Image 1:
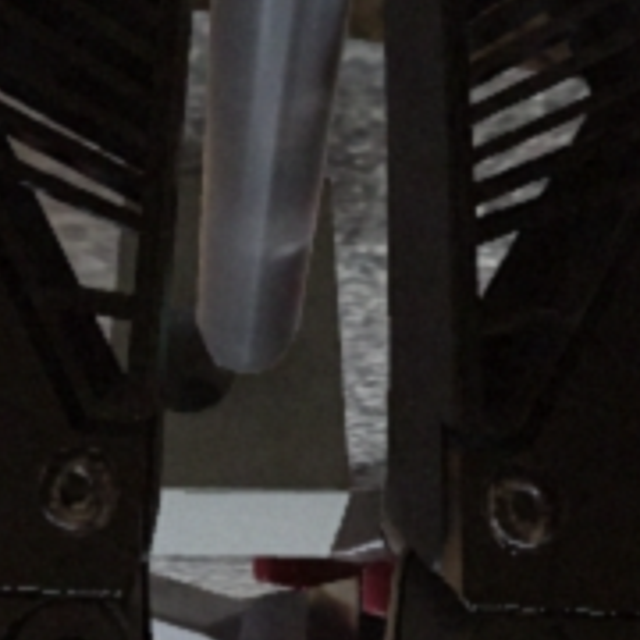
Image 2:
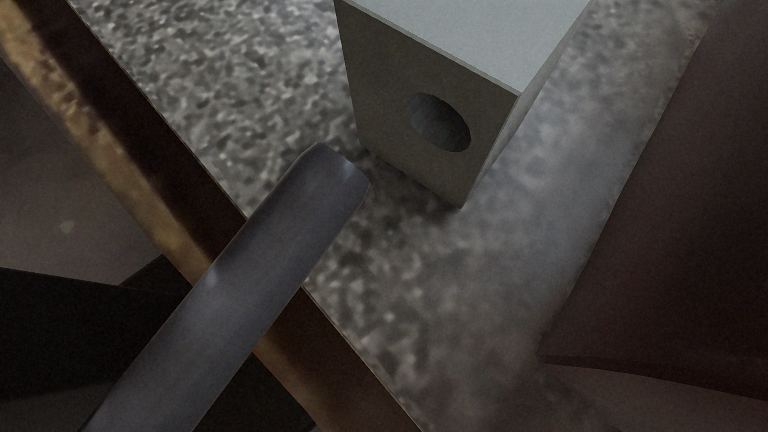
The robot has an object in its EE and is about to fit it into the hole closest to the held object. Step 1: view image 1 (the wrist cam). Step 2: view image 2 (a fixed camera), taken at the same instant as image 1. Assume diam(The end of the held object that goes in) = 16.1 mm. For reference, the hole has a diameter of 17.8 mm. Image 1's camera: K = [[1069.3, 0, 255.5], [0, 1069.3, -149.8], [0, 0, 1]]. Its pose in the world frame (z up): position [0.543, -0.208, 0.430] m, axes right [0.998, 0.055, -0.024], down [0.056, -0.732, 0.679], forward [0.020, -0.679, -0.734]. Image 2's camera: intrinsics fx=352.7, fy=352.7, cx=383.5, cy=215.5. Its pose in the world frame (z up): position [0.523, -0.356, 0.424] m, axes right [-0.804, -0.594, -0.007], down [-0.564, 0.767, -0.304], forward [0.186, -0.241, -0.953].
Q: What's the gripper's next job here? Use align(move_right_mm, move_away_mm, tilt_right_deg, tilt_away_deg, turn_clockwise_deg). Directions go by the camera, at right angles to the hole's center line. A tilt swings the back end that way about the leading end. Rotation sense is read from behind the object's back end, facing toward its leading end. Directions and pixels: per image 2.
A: align(10.1, 0.9, -2, -7, 0)
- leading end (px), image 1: (246, 330)
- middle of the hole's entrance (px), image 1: (187, 358)
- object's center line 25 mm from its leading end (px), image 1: (256, 234)
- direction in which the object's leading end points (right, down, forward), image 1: [-0.06, 0.81, 0.58]
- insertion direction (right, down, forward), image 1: [-0.05, 0.73, 0.68]
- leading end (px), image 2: (343, 163)
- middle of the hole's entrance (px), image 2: (436, 124)
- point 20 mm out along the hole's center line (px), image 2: (384, 190)
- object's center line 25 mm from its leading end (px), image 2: (267, 261)
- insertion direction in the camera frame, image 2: [0.59, -0.77, 0.24]
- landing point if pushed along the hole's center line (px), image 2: (404, 92)
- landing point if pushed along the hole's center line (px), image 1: (240, 384)
